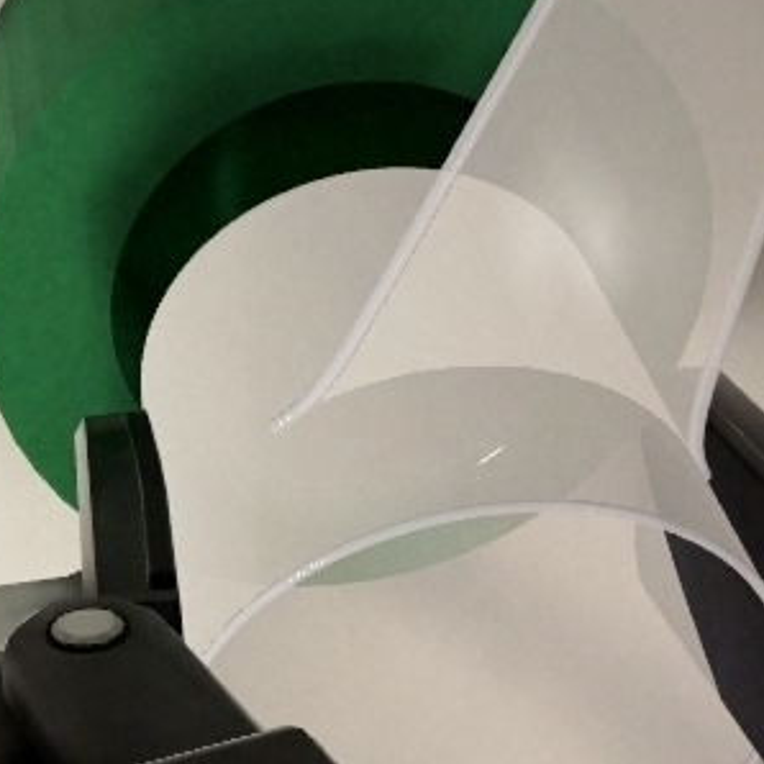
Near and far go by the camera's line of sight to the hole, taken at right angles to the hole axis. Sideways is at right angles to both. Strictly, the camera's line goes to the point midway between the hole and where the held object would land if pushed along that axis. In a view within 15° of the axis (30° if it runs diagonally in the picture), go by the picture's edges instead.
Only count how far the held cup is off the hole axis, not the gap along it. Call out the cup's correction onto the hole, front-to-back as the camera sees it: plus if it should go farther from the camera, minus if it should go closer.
-2.3 mm

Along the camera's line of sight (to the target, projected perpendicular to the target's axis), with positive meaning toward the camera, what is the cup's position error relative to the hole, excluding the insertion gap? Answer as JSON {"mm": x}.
{"mm": -2.3}

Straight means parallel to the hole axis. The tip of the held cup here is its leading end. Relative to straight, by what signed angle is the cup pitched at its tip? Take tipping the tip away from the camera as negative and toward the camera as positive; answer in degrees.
+6°

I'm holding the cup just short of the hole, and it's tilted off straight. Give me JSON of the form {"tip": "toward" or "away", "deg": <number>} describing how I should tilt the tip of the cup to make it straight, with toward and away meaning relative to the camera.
{"tip": "away", "deg": 6}

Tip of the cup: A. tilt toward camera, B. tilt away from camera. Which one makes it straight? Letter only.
B

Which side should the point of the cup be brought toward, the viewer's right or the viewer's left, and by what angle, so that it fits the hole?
The viewer's left, 3°

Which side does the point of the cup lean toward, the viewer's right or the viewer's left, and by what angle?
The viewer's right, 3°

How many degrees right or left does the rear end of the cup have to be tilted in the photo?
3° right.
